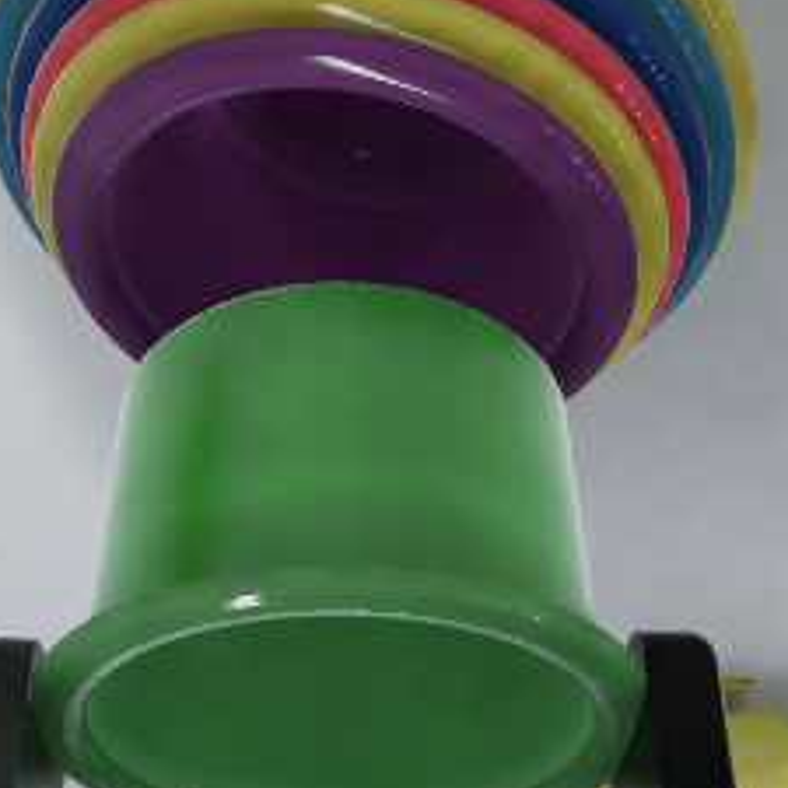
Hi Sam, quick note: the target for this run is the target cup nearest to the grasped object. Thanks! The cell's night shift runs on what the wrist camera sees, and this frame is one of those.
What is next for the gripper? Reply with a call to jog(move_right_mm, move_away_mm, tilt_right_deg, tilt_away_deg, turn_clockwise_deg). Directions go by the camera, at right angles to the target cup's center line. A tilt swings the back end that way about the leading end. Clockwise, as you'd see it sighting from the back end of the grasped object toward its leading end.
jog(-3.0, -8.4, -8, 1, 0)
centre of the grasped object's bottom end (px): (343, 412)
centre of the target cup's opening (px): (338, 284)
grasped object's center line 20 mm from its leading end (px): (342, 581)
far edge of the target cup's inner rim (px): (313, 425)
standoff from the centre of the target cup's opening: 9.3 mm
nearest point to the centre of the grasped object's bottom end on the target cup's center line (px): (323, 356)
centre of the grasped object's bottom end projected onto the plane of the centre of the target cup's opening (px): (357, 342)
